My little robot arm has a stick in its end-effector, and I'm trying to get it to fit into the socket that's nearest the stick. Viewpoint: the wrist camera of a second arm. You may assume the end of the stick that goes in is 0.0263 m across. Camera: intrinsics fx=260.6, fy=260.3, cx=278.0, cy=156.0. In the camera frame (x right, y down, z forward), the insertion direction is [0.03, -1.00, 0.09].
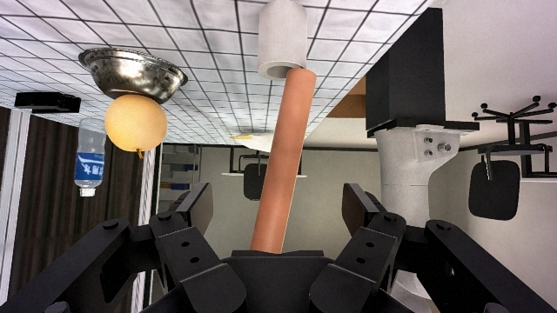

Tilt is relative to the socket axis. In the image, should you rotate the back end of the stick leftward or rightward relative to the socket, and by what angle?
Rightward, 10°

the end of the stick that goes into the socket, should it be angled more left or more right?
left

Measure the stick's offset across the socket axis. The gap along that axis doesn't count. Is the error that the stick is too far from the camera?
No

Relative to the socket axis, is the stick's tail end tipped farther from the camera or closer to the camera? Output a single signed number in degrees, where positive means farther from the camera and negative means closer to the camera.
1

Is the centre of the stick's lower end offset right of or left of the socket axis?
right

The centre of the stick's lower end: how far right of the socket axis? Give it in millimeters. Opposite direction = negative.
18

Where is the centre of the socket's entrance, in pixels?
(281, 72)

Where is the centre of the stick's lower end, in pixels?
(302, 73)

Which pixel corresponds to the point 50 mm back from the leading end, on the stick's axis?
(291, 129)

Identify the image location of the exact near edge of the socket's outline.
(281, 65)

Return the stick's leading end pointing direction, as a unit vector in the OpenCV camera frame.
[0.20, -0.98, 0.07]

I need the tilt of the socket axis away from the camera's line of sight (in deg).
67°

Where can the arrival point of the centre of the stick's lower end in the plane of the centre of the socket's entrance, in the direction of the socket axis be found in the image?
(302, 70)
